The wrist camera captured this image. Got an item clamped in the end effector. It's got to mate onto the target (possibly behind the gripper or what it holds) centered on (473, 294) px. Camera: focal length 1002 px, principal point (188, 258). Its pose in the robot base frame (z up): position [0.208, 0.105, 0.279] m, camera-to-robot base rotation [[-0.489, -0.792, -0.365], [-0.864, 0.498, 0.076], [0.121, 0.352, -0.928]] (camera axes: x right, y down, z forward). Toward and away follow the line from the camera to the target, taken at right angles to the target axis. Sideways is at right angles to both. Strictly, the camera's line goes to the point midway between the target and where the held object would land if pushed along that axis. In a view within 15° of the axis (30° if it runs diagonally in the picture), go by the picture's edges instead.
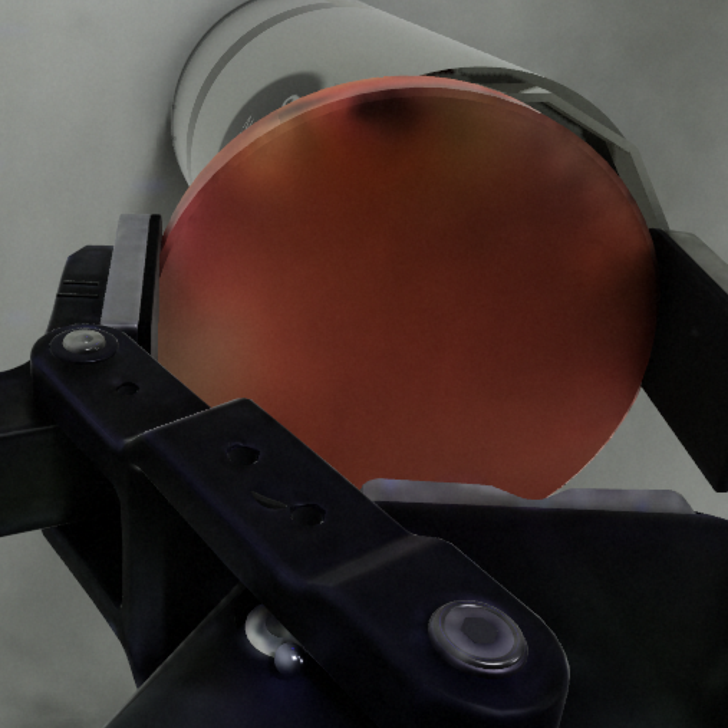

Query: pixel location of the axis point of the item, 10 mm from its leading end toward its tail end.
(400, 342)
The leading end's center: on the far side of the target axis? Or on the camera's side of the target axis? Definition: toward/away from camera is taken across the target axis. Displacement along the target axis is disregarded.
camera's side
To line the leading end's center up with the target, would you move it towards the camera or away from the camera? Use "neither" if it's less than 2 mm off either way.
away
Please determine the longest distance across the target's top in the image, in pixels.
419
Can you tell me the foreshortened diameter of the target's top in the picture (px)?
355
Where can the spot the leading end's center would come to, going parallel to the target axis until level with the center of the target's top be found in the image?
(375, 296)
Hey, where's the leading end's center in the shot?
(388, 313)
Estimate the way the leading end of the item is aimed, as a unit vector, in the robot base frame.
[-0.03, -0.12, -0.99]
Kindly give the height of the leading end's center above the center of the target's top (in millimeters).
6.9
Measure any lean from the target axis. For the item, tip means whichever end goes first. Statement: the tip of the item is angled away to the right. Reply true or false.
true
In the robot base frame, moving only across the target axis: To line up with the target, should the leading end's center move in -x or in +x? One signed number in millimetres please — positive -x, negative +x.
8.8
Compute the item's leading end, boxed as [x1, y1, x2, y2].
[149, 76, 630, 510]
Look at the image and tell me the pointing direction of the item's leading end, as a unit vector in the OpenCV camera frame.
[-0.01, -0.39, 0.92]
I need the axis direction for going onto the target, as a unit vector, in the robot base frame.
[0.00, 0.00, -1.00]
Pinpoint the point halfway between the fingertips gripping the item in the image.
(379, 254)
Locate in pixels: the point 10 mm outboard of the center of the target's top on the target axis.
(498, 319)
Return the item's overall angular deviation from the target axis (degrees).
7
